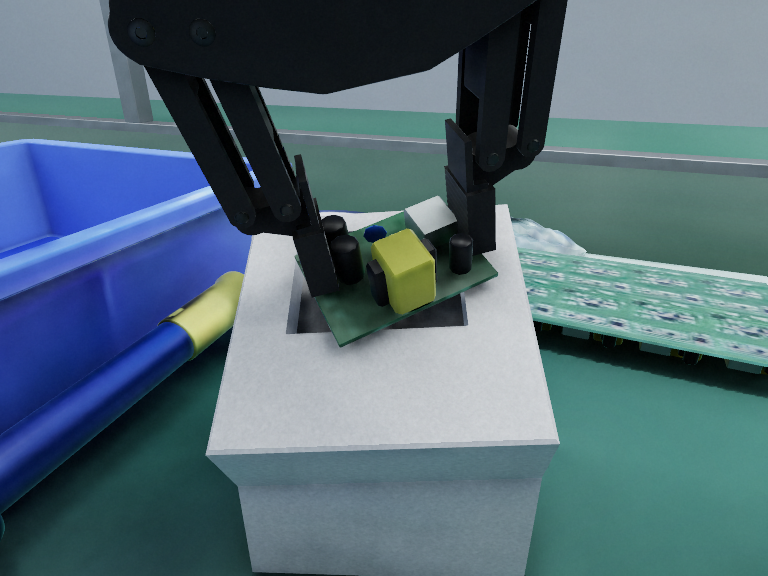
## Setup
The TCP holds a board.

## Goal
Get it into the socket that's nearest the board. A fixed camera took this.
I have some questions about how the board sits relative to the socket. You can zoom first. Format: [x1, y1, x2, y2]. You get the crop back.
[190, 160, 570, 540]
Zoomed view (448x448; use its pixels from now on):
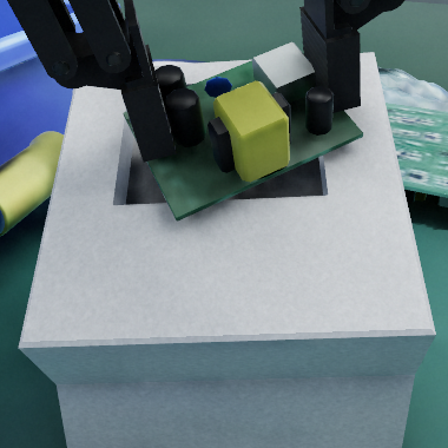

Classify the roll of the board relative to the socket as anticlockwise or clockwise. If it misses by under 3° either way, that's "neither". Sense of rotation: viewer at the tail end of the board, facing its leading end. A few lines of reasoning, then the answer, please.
Across its leading end, its midline runs from [148, 165] to [323, 89]
Matched to the socket, that would run from [142, 132] to [337, 119]
So it's rolled about 25° anticlockwise
Final answer: Anticlockwise

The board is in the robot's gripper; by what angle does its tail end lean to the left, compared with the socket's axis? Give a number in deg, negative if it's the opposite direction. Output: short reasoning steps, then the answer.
Leading end at [238, 126]
10 mm back along its center line: [235, 98]
If it were straight, that would be at [235, 98]
The difference has a component of 0.7 px to the left
At about 4.32 px/mm, that's 0.7 / 4.32 = 0.2 mm
Its tail end leans asin(0.2 / 10) = 1° that way, so its leading end points to the right
Final answer: +1

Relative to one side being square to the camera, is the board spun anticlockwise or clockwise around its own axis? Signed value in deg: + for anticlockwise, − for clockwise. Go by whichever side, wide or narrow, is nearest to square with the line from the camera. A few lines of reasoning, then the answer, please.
Across its leading end, its midline runs from [148, 165] to [323, 89]
Square to the camera, that would run from [142, 139] to [336, 113]
So it's rolled about 20° anticlockwise
Final answer: +20

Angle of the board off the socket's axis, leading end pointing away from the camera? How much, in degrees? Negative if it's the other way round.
-1

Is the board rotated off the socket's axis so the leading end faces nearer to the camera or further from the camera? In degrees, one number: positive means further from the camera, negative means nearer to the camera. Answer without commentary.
-1

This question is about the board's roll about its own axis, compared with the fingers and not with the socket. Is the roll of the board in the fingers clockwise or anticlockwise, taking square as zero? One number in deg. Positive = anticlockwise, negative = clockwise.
+11

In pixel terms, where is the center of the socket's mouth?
[219, 136]

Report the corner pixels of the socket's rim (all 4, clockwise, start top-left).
[128, 87], [313, 76], [328, 195], [112, 205]

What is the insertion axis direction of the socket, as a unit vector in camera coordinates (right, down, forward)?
[0.08, 0.61, 0.79]

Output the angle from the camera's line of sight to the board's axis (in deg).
41°

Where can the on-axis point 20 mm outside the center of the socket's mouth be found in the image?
[211, 80]

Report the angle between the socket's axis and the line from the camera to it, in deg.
39°

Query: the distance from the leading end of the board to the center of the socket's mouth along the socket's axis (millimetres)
2.5 mm

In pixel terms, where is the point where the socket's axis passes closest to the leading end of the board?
[218, 130]

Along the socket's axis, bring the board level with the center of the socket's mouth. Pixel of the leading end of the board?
[239, 132]

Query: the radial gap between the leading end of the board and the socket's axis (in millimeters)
5.0 mm
